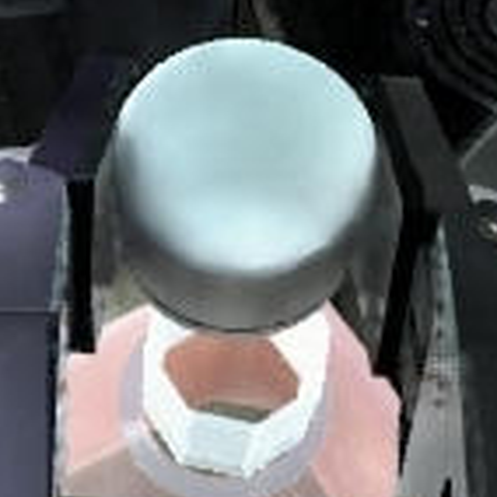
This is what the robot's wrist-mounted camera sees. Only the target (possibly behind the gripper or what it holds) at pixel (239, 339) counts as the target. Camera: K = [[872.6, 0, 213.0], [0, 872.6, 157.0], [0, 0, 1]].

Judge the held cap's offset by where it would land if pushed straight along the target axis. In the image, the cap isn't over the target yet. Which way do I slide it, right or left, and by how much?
Right, 3 mm
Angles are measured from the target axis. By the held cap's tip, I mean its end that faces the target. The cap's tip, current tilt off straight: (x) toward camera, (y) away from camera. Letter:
y
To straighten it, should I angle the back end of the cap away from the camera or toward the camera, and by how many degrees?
Away from the camera, 10 degrees
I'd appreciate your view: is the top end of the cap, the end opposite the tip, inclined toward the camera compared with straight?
Yes
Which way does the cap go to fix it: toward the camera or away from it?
Toward the camera, 11 mm.
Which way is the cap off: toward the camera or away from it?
Away from the camera, 11 mm.
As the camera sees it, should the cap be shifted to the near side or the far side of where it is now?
the near side
